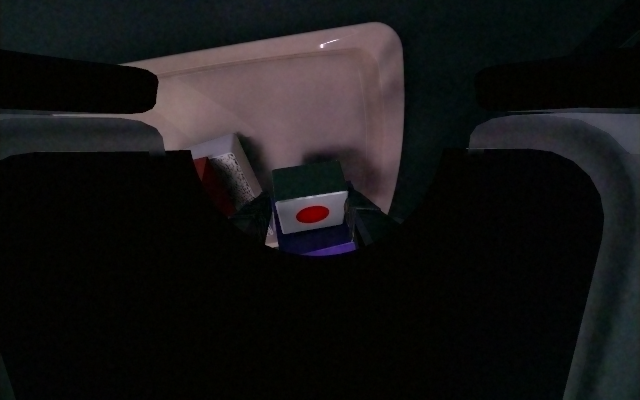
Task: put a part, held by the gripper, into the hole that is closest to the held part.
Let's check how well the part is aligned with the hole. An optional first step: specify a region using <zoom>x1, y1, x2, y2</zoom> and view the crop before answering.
<zoom>220, 130, 390, 300</zoom>
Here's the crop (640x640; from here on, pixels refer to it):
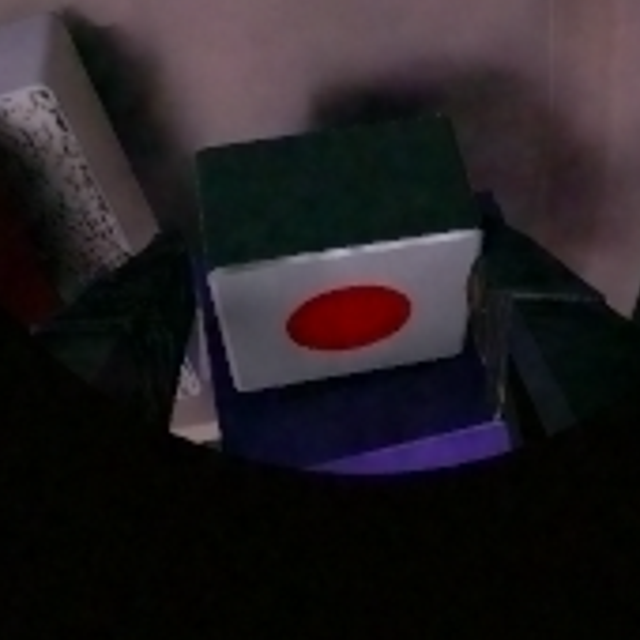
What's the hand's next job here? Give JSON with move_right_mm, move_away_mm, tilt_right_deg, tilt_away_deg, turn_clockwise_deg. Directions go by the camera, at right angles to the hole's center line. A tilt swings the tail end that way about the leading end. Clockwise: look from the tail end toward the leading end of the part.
{"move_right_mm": 5.0, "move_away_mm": -0.3, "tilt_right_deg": -4, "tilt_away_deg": 0, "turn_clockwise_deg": -2}
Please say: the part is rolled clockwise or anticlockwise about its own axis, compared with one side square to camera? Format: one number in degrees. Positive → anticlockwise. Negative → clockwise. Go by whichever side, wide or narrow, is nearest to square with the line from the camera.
5
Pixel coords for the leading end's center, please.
[340, 321]
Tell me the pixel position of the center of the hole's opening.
[371, 321]
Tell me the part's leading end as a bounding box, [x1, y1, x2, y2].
[223, 253, 463, 395]
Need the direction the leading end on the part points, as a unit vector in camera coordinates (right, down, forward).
[0.01, 0.55, 0.84]
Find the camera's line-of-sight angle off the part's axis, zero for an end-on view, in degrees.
30
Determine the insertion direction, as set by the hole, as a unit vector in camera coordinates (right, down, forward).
[0.08, 0.53, 0.84]
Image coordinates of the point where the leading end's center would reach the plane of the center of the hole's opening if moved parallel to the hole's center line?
[341, 325]
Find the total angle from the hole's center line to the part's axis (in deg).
4
